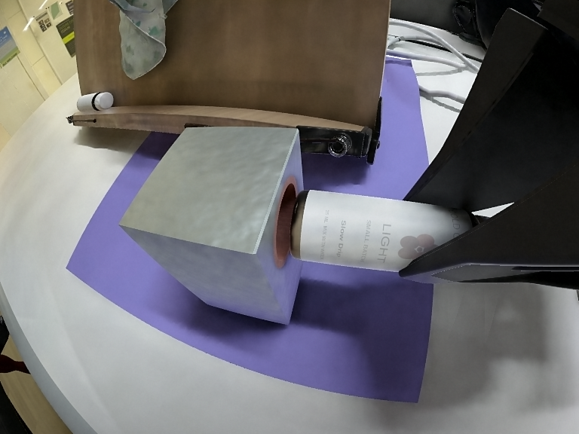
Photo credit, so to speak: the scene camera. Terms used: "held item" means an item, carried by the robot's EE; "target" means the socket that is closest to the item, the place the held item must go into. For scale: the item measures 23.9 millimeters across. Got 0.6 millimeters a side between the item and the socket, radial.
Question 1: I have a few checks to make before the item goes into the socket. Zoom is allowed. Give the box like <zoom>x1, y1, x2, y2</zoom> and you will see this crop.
<zoom>220, 110, 480, 370</zoom>
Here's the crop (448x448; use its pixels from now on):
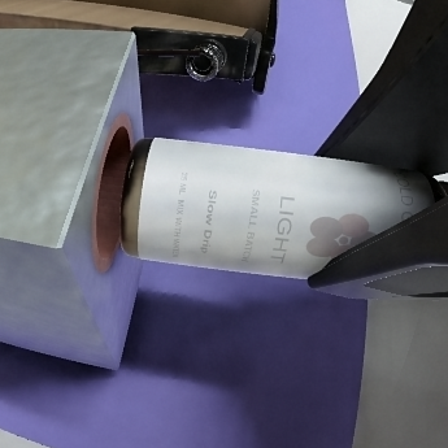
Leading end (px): (130, 196)
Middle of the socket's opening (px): (115, 193)
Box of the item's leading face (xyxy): [116, 137, 141, 254]
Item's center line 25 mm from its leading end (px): (256, 211)
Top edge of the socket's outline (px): (125, 127)
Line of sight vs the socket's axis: 77.7°
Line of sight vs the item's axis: 80.6°
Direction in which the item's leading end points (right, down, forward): [-0.97, -0.12, 0.19]
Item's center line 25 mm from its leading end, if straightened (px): (256, 213)
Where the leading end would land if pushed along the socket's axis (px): (121, 194)
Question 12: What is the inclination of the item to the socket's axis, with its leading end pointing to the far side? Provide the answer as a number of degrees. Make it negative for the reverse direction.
-1.0
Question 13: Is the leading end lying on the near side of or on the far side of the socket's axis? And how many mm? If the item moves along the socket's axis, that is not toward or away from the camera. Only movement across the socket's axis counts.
5.3 mm to the far side
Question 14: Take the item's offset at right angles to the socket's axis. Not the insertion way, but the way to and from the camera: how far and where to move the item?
5.3 mm closer to the camera
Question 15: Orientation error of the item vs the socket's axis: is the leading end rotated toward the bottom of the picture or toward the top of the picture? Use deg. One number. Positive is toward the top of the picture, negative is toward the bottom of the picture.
-0.9
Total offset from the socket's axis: 5.3 mm
